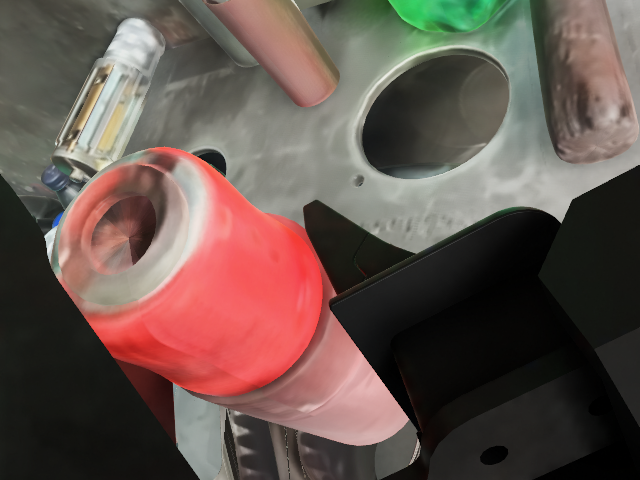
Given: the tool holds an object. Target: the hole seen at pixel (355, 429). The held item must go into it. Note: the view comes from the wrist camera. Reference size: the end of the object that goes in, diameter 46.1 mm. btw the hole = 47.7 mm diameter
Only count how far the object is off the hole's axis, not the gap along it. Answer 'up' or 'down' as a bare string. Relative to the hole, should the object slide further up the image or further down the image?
down
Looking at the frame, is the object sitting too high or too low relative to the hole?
Too high
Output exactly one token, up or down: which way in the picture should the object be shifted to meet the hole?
down
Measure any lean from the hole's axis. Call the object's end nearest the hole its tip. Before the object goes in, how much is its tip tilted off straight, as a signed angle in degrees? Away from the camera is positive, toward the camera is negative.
+9°
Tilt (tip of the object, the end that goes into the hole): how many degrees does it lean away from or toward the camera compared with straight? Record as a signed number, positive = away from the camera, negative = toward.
9°
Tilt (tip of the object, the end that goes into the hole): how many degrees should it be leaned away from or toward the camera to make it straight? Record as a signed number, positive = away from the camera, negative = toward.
-9°
